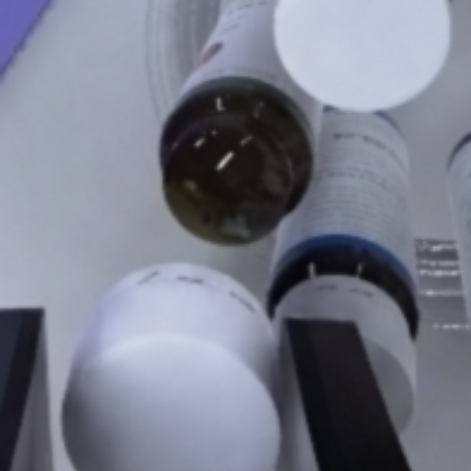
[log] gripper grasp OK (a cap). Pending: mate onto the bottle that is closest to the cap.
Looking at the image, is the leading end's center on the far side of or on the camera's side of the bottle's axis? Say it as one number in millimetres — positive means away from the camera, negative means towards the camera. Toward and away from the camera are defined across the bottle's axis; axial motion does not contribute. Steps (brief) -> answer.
Leading end at (180, 346), bottle at (224, 190)
Gap along the axis ≈ 31.4 mm
Pushed straight on, it lands at (226, 202)
Its miss has a component of 10.9 px away from the camera
Scale that way ≈ 6.13 px/mm
Offset = 10.9 / 6.13 = 1.8 mm
=> 1.8
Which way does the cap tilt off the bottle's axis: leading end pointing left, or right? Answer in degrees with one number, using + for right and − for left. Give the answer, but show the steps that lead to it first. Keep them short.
Leading end at (180, 346)
10 mm back along its center line: (173, 409)
If it were straight, that would be at (159, 412)
The difference has a component of 12.0 px right
At about 10.21 px/mm, that's 12.0 / 10.21 = 1.2 mm
Its back end leans asin(1.2 / 10) = 7° that way, so its leading end points left
=> -7
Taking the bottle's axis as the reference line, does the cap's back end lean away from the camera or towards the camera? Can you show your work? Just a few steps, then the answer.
If it were straight, the cap would be seen about 40° from end-on
It's seen about 36° from end-on
Its back end leans 40 - 36 = 4° towards the camera, so its leading end points away from the camera
=> towards
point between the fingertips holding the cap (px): (171, 400)
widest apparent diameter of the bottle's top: 130 px
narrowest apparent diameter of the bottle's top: 111 px
